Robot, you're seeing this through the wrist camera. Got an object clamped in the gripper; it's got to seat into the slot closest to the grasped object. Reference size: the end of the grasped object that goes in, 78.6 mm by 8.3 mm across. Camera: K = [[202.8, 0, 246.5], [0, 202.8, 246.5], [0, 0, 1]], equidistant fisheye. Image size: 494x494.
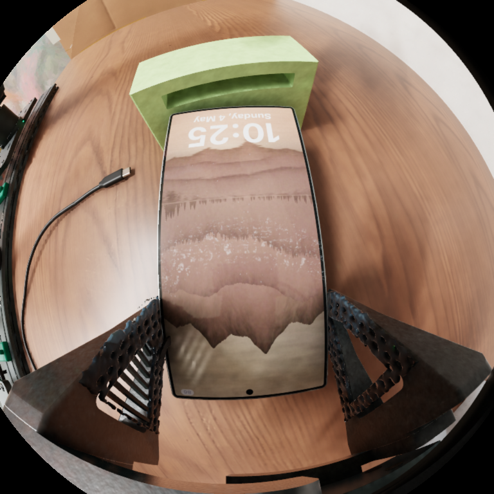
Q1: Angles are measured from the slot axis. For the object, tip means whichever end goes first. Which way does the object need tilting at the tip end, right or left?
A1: Left

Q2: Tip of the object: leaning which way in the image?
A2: Right

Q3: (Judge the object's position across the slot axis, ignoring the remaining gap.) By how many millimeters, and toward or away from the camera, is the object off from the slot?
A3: 13.9 mm away from the camera.

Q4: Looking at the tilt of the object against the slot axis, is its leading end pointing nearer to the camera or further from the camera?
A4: nearer

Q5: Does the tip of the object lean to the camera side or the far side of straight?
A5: It leans to the camera side, by 2°.

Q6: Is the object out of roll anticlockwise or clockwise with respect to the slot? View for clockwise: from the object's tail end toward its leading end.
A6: clockwise
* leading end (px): (232, 110)
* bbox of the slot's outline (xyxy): [160, 73, 295, 109]
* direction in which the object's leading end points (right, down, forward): [-0.05, -0.99, 0.15]
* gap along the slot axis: 7.7 mm
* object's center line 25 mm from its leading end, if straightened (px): (241, 136)
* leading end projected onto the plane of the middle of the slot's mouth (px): (230, 103)
